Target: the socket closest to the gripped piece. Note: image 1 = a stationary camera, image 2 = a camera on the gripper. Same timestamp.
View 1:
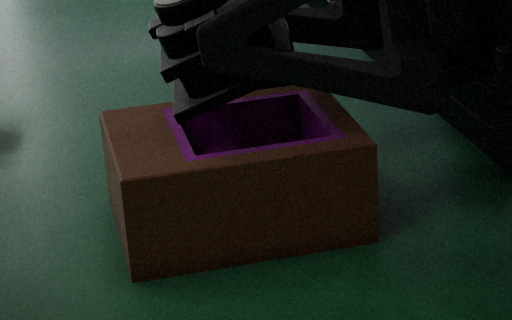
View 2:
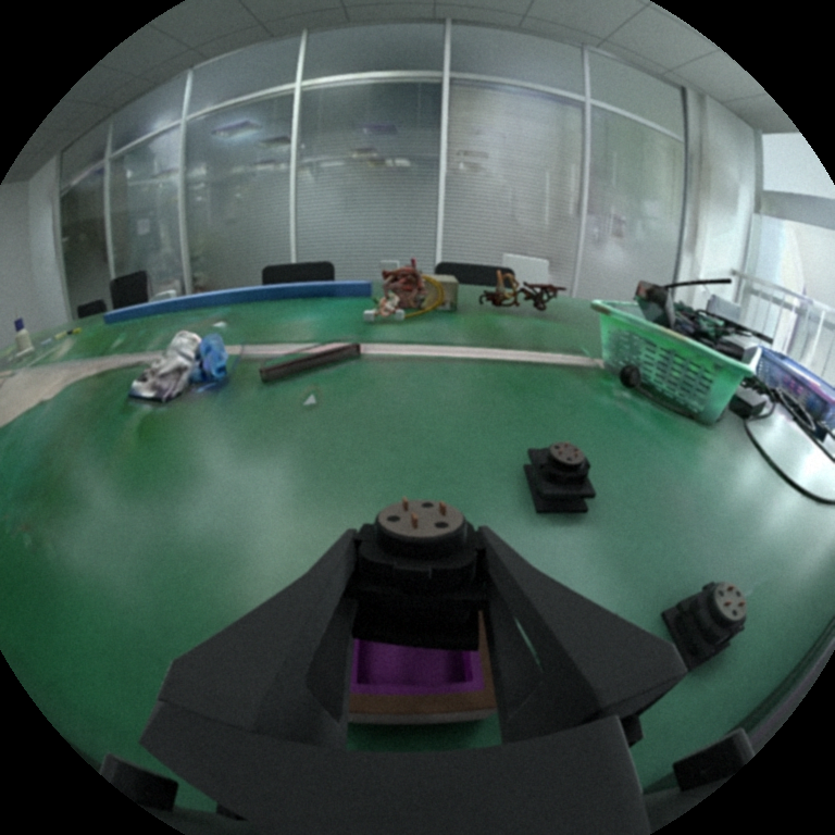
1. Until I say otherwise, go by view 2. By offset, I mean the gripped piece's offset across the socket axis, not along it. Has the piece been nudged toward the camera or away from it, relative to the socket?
Away from it
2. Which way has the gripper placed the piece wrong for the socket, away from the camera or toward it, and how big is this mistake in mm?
Away from the camera, 4 mm.
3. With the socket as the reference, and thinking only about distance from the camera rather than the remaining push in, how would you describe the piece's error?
Further from the camera than the target
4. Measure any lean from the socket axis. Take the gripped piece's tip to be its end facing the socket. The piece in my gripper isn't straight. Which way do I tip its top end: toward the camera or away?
Toward the camera.
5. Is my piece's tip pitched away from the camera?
No.
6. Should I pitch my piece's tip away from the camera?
Yes.
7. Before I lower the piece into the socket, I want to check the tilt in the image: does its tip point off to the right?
Yes
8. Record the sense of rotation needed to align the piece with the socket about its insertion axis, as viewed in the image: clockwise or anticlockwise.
anticlockwise
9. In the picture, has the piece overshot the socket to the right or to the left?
It has overshot to the right.
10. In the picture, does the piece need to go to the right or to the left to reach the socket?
It needs to go to the left.
